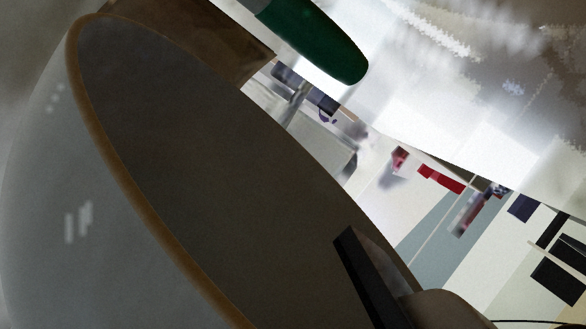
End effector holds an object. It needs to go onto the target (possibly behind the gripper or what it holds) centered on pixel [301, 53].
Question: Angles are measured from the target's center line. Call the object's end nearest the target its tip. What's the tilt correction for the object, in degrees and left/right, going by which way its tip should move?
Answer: 7° left

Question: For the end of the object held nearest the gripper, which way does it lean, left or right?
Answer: left

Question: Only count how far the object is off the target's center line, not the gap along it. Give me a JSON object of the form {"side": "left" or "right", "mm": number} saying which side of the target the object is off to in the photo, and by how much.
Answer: {"side": "right", "mm": 18.6}
